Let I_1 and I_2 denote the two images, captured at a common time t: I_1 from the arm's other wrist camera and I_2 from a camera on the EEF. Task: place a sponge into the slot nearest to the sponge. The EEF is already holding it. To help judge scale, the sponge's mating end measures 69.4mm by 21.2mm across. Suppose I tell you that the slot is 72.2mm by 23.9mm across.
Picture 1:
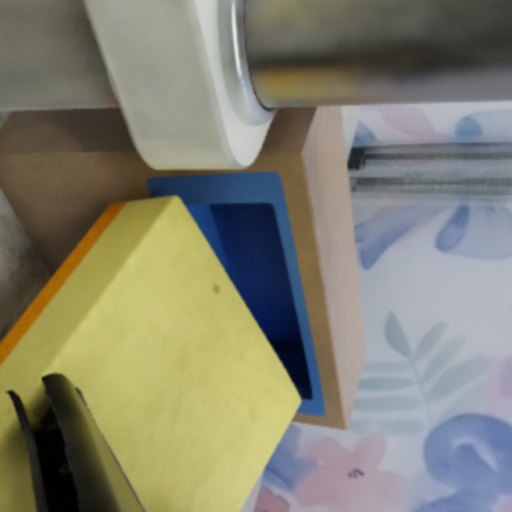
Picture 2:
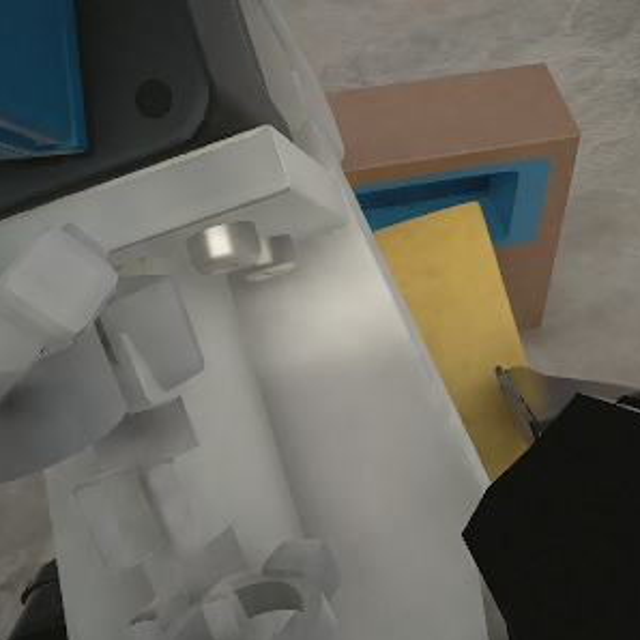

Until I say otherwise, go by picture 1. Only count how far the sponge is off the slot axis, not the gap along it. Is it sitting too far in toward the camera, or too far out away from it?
Too far in toward the camera
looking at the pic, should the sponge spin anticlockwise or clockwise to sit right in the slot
clockwise
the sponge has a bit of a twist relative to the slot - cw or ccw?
ccw
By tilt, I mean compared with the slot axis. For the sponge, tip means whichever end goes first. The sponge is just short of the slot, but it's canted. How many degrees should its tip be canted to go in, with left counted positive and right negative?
+11°
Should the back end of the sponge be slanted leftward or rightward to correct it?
It should be slanted rightward.
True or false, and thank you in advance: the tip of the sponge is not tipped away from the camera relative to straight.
True
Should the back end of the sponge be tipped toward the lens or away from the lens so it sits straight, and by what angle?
Toward the lens, 7°
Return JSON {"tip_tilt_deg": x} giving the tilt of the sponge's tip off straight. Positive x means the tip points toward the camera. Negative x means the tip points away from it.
{"tip_tilt_deg": 7}
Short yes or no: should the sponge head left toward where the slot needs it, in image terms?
No
